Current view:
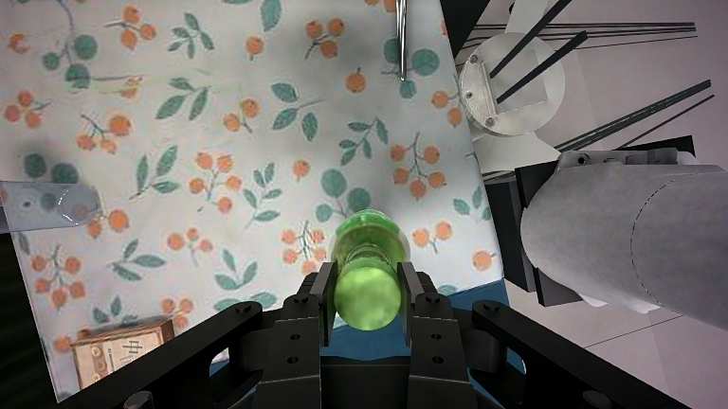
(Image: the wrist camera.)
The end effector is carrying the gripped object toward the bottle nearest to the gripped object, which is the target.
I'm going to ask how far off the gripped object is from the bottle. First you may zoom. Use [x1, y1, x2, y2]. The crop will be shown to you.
[320, 250, 420, 350]
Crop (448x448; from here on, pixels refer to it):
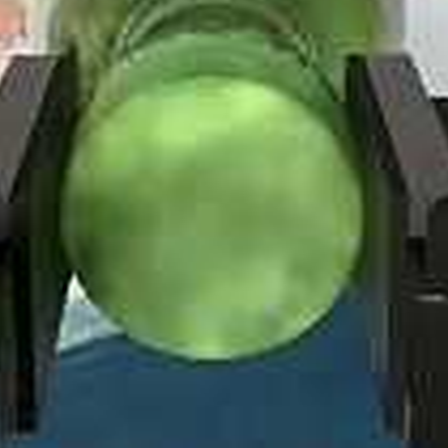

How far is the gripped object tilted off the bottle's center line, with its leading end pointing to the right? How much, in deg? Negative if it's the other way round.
0

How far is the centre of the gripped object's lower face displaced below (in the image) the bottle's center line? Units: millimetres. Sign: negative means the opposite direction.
0.2

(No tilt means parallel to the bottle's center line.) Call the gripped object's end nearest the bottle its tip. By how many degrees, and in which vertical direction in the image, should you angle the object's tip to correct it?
7° down
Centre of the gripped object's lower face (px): (213, 155)
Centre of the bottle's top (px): (214, 102)
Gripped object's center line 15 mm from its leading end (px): (211, 214)
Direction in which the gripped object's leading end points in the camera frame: [0.02, -0.13, 0.99]
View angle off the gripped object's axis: 22°

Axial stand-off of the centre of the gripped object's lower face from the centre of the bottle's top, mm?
Unclear from nearly end-on: about 16 to 35 mm. A look from the side would settle it.
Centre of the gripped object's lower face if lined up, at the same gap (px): (212, 153)
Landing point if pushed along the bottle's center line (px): (215, 104)
